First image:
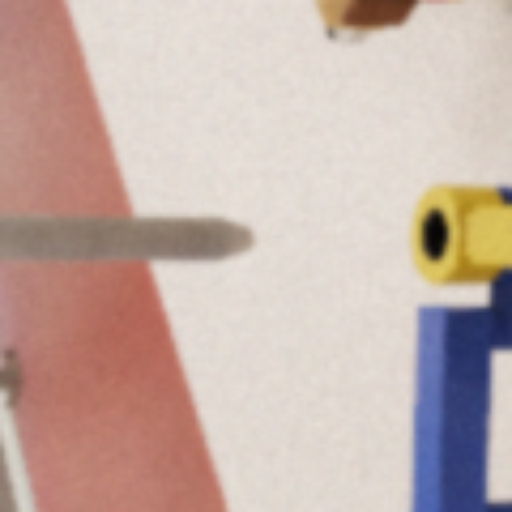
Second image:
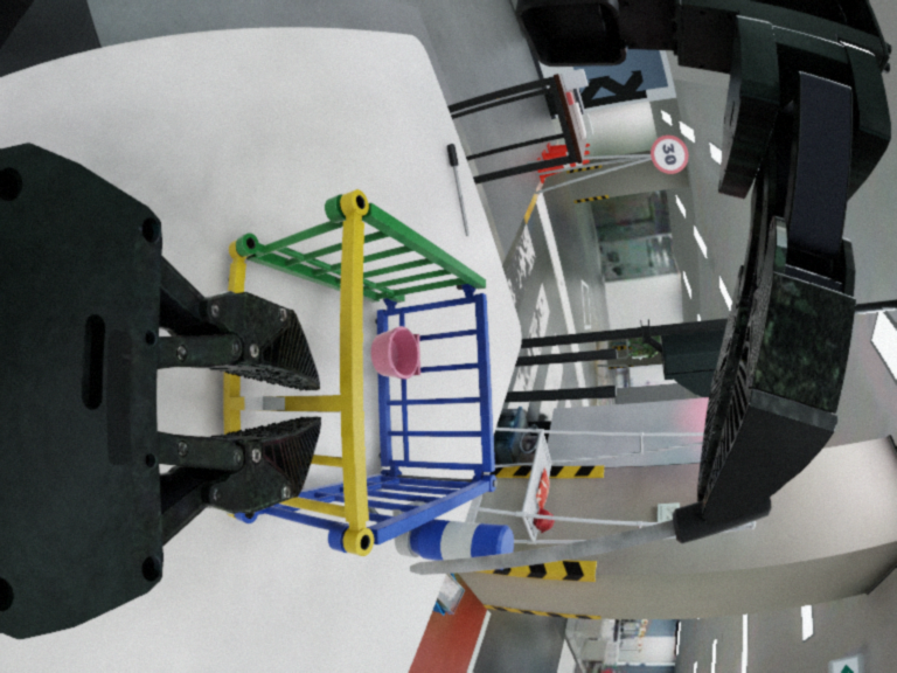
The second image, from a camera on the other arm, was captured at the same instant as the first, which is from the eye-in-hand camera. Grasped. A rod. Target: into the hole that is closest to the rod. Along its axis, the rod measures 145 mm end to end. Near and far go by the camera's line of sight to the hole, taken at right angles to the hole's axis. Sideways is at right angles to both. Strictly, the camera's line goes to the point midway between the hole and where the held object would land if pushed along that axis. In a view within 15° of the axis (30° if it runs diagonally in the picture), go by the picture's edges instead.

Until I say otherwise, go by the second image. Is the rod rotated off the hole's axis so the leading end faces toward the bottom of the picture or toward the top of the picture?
Down

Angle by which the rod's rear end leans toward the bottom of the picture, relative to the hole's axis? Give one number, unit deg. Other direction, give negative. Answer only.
-12

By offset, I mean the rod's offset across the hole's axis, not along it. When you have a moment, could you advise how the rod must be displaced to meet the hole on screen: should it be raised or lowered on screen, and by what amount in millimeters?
Raised, 7.9 mm

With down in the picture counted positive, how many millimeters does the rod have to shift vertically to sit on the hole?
-7.9 mm
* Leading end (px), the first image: (247, 239)
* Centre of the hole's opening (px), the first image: (434, 235)
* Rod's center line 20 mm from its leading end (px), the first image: (129, 238)
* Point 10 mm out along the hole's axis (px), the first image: (370, 235)
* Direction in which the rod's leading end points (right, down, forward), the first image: [0.86, -0.06, 0.51]
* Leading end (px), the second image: (411, 568)
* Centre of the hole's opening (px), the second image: (365, 542)
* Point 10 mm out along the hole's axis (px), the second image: (382, 545)
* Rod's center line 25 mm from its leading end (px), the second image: (461, 565)
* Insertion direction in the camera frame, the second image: [-0.89, 0.10, 0.44]
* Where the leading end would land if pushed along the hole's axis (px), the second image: (367, 559)
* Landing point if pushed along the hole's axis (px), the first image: (403, 238)
